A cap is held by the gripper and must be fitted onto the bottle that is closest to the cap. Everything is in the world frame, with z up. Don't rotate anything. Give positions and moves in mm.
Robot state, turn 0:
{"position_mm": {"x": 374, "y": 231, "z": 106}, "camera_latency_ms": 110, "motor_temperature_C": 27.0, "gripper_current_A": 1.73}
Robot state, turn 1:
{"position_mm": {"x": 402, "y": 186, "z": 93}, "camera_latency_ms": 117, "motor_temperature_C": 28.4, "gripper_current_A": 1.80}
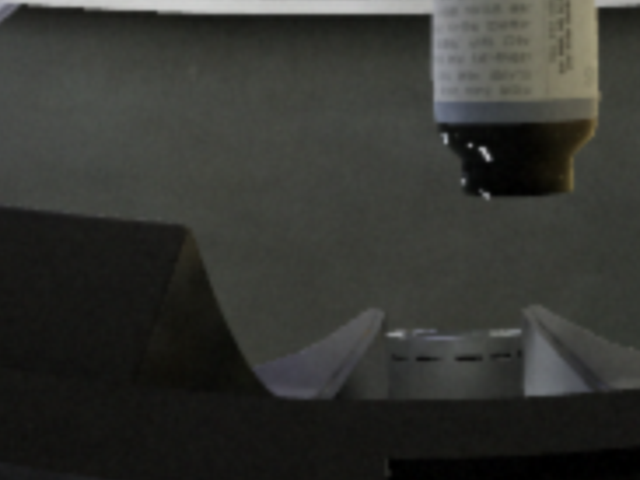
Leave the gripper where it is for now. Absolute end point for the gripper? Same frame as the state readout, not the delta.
{"x": 402, "y": 186, "z": 93}
